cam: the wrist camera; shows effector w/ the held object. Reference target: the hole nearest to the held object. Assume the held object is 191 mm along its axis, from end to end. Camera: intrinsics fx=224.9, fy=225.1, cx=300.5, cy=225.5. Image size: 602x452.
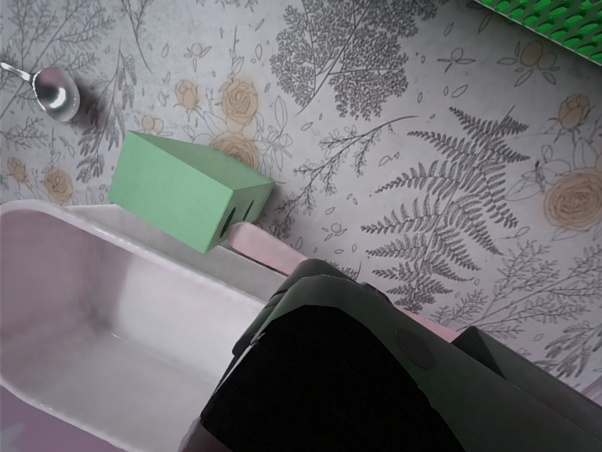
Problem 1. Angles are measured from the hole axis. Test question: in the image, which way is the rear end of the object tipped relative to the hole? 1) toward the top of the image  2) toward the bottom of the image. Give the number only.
1
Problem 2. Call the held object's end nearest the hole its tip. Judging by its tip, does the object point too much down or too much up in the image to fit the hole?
down
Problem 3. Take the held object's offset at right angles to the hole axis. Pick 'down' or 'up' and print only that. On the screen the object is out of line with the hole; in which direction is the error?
down
